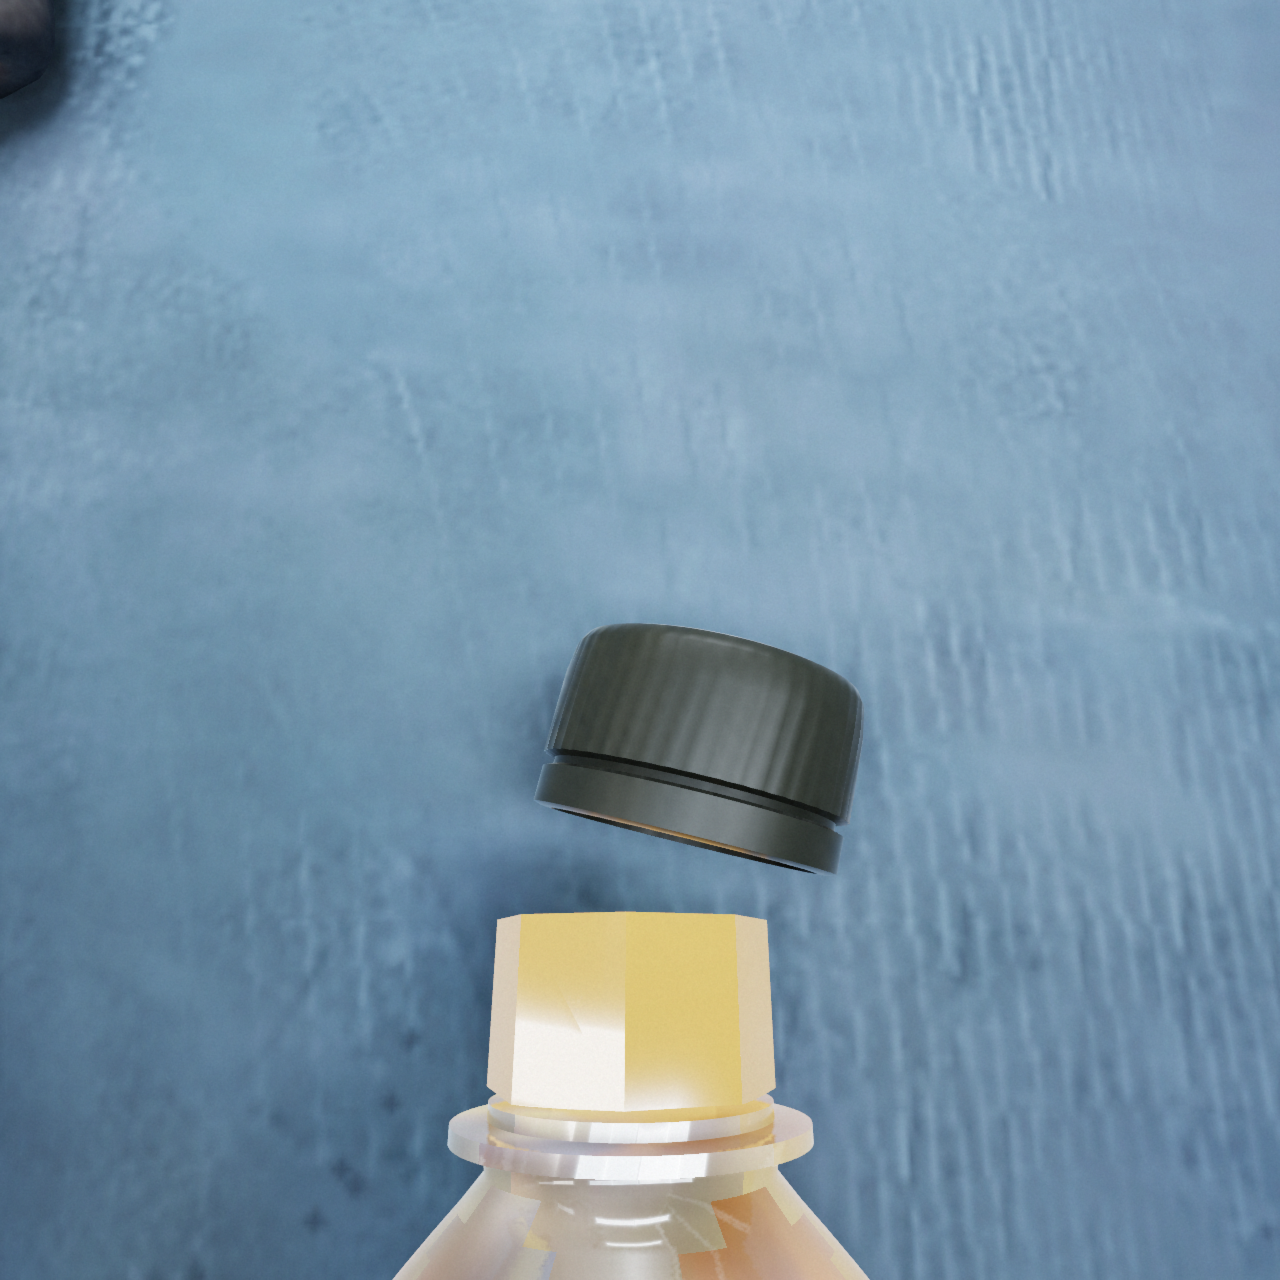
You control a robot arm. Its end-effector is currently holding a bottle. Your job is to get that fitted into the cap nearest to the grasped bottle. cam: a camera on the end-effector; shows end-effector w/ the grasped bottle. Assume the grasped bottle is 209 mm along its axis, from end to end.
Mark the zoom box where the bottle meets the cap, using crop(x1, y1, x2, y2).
crop(360, 610, 1030, 1280)
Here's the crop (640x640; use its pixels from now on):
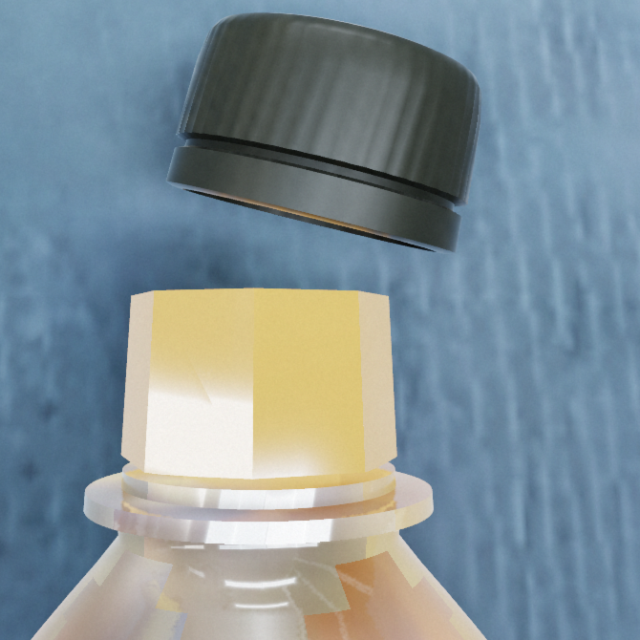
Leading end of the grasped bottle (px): (259, 295)
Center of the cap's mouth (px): (307, 219)
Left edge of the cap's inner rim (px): (182, 188)
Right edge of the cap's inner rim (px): (435, 251)
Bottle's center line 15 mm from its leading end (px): (259, 476)
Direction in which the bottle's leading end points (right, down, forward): [0.00, -0.93, 0.37]
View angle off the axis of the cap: 89°
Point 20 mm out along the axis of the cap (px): (259, 435)
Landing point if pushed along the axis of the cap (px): (278, 212)
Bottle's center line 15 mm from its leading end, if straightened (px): (219, 466)
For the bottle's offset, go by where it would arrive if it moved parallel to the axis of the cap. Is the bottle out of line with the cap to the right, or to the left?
left
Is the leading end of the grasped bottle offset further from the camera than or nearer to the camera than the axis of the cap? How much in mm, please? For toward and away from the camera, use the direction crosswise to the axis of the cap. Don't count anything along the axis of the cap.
Can't tell exactly from this view: somewhere between 12 mm nearer and 3 mm further. I'd look again from closer, or from another side.
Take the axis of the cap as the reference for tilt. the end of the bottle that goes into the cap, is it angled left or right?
left
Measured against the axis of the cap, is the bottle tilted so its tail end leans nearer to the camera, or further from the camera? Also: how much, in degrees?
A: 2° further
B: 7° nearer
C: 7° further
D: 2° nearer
B
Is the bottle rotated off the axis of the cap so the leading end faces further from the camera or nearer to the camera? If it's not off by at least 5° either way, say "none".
Further
